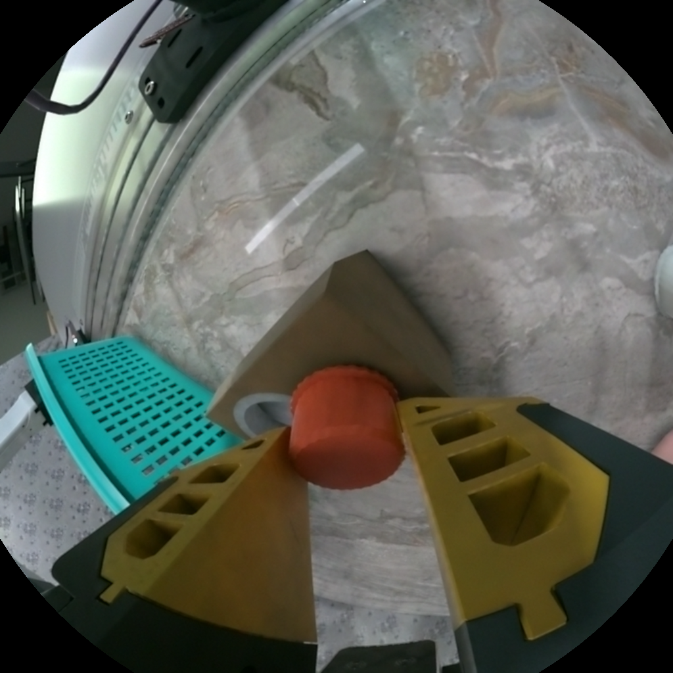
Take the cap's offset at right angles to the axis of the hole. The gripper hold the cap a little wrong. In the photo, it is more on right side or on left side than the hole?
Right side
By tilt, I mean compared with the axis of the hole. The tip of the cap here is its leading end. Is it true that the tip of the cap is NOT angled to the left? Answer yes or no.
no
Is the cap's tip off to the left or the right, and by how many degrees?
The left, 5.7°
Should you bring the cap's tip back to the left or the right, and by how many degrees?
The right, 5.7°
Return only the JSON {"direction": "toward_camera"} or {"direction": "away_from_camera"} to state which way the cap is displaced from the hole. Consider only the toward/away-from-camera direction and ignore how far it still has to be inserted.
{"direction": "toward_camera"}
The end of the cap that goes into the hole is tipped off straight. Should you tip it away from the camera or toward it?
toward
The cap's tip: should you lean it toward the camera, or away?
toward
